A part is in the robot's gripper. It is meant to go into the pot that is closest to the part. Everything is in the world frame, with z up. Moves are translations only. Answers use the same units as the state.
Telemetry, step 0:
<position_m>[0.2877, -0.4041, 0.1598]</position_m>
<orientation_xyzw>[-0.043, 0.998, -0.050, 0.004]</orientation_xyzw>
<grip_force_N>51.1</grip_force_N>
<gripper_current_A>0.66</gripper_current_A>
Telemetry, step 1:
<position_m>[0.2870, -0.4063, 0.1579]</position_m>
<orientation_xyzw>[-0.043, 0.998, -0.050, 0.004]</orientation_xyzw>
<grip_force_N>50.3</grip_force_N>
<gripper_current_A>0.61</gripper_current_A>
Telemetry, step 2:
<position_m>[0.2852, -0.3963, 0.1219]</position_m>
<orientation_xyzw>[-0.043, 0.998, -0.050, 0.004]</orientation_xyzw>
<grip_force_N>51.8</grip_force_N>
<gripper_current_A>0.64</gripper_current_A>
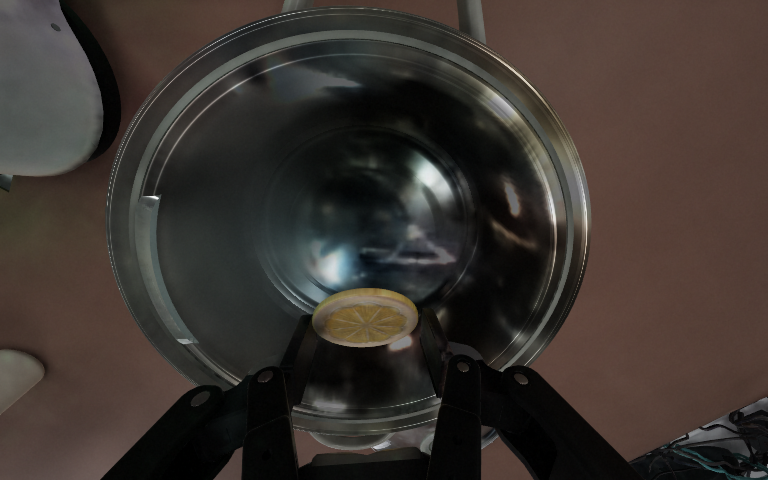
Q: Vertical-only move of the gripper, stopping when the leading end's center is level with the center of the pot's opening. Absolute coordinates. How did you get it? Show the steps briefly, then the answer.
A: Now at [0.2852, -0.3963, 0.1219]
Move by [0.0000, 0.0000, -0.0106]
x: 0.2852 + 0.0000 = 0.2852
y: -0.3963 + 0.0000 = -0.3963
z: 0.1219 - 0.0106 = 0.1113
So: [0.2852, -0.3963, 0.1113]
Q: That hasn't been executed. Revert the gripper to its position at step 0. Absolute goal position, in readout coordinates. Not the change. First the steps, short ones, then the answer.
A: Now at [0.2852, -0.3963, 0.1219]
Move by [0.0025, -0.0078, 0.0379]
x: 0.2852 + 0.0025 = 0.2877
y: -0.3963 - 0.0078 = -0.4041
z: 0.1219 + 0.0379 = 0.1598
So: [0.2877, -0.4041, 0.1598]
